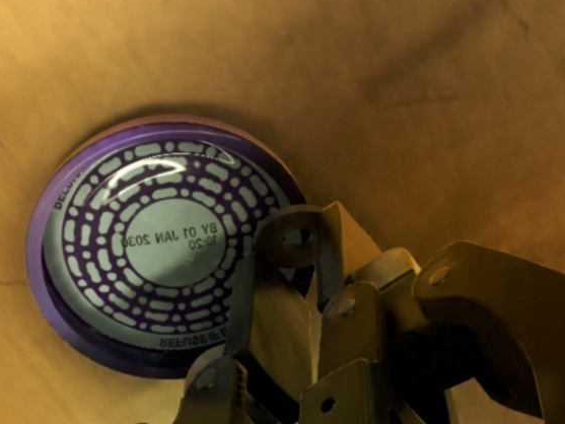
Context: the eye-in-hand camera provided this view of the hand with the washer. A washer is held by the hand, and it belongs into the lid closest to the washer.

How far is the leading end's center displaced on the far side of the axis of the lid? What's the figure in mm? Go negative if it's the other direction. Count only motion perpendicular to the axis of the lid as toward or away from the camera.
-5

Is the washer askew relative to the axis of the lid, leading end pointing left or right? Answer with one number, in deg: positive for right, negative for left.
-2.8

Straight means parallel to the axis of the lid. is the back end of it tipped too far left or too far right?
right

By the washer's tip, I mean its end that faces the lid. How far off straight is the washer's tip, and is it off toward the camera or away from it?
21.5°, toward the camera
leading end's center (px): (296, 234)
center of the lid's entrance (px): (175, 258)
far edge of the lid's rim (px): (189, 365)
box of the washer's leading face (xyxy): [253, 204, 337, 262]
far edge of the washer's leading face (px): (296, 262)
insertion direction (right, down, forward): [-0.16, -0.35, 0.92]
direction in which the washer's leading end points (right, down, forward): [-0.22, -0.66, 0.72]
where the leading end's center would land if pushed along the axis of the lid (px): (294, 226)
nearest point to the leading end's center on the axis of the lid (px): (174, 267)
